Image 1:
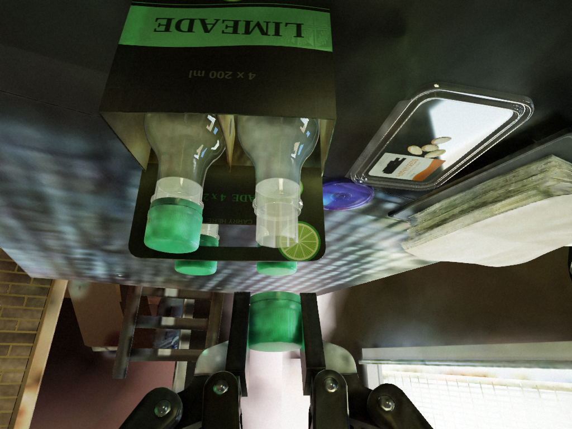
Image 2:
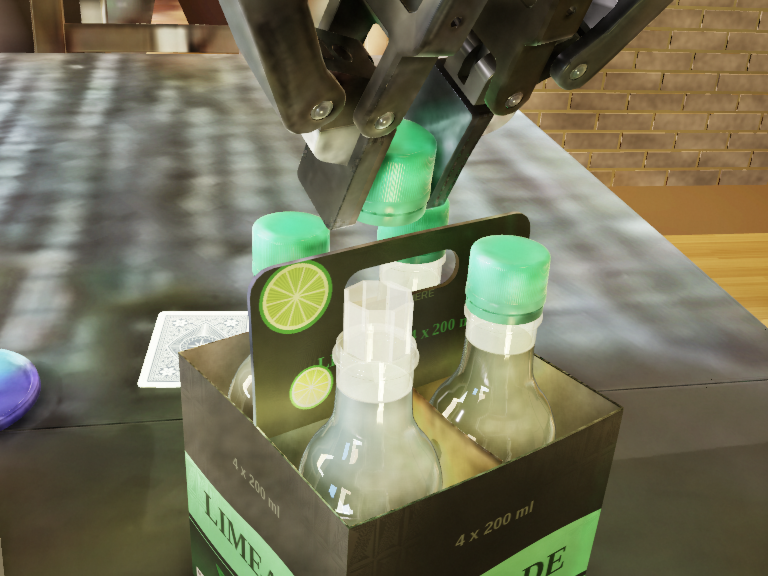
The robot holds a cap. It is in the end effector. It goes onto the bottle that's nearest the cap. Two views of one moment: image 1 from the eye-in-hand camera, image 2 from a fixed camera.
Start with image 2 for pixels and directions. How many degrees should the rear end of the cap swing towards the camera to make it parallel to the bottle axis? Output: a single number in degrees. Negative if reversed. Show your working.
If it were straight, the cap would be seen about 68° from end-on
It's seen about 61° from end-on
Its rear end leans 68 - 61 = 7° closer to the camera, so its leading end points farther from the camera
=> -7

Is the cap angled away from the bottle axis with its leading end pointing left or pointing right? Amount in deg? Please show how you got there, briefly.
Leading end at [380, 202]
10 mm back along its center line: [384, 170]
If it were straight, that would be at [381, 168]
The difference has a component of 3.1 px right
At about 3.72 px/mm, that's 3.1 / 3.72 = 0.8 mm
Its rear end leans asin(0.8 / 10) = 5° that way, so its leading end points left
=> 5 deg left

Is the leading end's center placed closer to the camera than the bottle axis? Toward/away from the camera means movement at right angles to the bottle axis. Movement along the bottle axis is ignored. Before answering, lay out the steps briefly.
Image 2: leading end at [380, 202], bottle at [378, 295]
Image 1: leading end at [275, 300], bottle at [277, 241]
Let g be the gap along the axis, d the offset away from image 2's camera, and s the offset to the right in image 2
s ≈ -0.8 mm
In image 2 it looks 25.6 mm out along the axis: 0.88 g + 0.47 d = 25.6
In image 1 it looks -0.5 mm across the axis (right is positive): -0.58 d - 0.81 s = -0.5
Solving: g = 28.0 mm, d = 2.0 mm
=> No

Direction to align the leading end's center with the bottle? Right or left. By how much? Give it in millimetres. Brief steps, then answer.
Leading end at [380, 202], bottle at [378, 295]
Gap along the axis ≈ 27.9 mm
Pushed straight on, it lands at [376, 292]
Its miss has a component of 2.6 px left
Scale that way ≈ 3.46 px/mm
Offset = 2.6 / 3.46 = 0.8 mm
=> 0.8 mm right
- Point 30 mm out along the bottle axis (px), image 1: [276, 304]
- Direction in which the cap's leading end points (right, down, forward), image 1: [-0.01, -0.84, 0.54]
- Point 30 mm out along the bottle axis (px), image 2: [383, 198]
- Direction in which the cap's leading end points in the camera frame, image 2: [-0.13, 0.81, 0.57]
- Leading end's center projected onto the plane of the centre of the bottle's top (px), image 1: [276, 242]

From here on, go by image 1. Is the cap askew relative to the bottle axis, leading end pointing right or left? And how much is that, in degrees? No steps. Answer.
1 deg left

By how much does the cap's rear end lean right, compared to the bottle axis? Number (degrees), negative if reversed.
1
